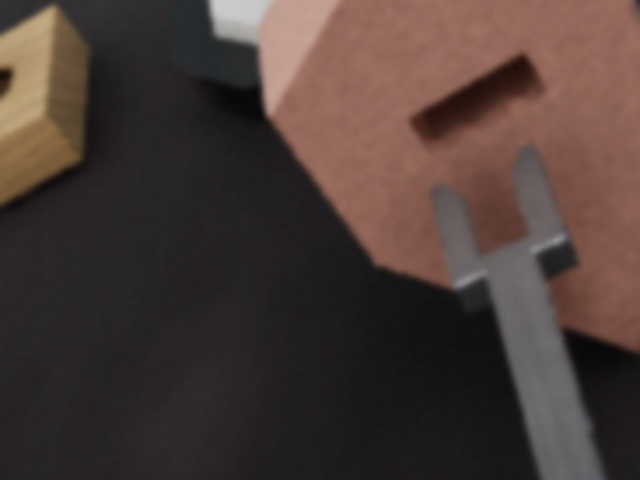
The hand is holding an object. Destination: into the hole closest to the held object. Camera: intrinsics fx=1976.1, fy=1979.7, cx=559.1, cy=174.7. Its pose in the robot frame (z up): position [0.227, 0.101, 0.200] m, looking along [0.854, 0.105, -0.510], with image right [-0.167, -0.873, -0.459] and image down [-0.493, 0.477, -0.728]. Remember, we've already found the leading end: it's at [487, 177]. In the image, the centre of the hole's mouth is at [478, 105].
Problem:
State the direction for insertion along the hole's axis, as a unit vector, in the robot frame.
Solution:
[1.00, 0.01, 0.00]

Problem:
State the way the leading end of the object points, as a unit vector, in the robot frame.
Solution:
[1.00, 0.01, 0.01]

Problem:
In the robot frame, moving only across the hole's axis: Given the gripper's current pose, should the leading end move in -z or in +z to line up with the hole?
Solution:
+z

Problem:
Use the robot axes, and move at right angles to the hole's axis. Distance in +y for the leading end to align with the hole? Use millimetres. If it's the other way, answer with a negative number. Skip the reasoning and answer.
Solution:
-3.4

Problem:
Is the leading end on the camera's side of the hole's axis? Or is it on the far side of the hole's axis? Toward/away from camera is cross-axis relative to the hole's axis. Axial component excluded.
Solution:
Far side

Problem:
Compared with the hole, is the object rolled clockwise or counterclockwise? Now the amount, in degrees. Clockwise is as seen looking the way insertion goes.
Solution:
6° clockwise

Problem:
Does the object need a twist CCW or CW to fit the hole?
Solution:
It needs a 6° twist CCW.

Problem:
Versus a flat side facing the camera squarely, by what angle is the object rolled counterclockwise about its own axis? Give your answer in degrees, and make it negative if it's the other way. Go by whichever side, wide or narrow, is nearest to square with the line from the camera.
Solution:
9
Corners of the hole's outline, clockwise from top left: [406, 119], [524, 51], [549, 91], [433, 157]
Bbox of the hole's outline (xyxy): [406, 51, 549, 157]
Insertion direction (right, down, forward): [-0.17, -0.49, 0.85]
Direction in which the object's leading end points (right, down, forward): [-0.18, -0.50, 0.85]
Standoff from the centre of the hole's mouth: 2.9 mm
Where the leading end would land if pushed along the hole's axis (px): [484, 165]
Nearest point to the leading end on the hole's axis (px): [481, 116]
